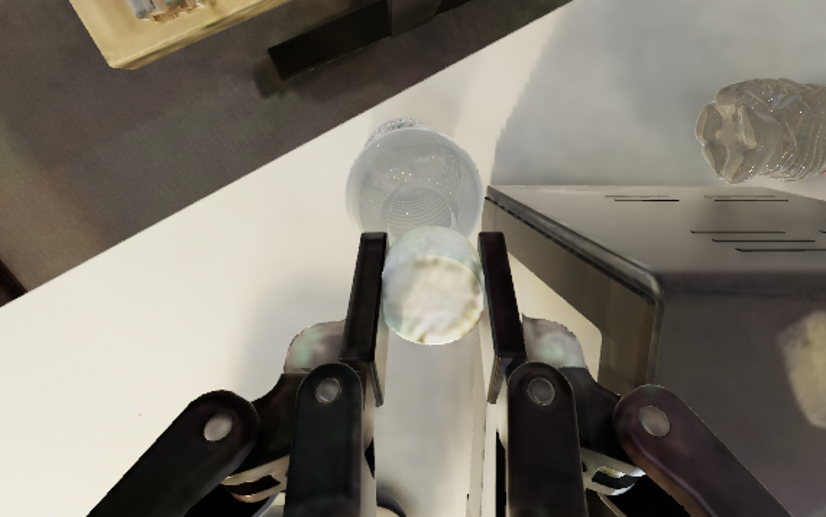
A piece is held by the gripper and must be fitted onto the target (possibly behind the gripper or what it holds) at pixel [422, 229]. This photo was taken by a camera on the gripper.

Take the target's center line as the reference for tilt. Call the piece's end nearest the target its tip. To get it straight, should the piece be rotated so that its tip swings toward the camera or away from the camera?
Away from the camera
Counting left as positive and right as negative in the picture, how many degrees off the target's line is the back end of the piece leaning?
6°
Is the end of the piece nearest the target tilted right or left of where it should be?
right
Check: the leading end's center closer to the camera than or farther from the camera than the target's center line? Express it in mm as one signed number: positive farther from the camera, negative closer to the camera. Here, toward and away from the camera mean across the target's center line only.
2.0
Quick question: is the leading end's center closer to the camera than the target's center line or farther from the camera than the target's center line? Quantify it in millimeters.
Farther, 2.0 mm
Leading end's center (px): [432, 272]
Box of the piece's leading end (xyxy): [382, 226, 482, 315]
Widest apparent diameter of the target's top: 70 px
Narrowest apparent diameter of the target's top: 66 px
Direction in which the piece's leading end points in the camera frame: [-0.01, -0.30, 0.95]
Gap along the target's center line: 33.9 mm
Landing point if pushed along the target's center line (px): [422, 234]
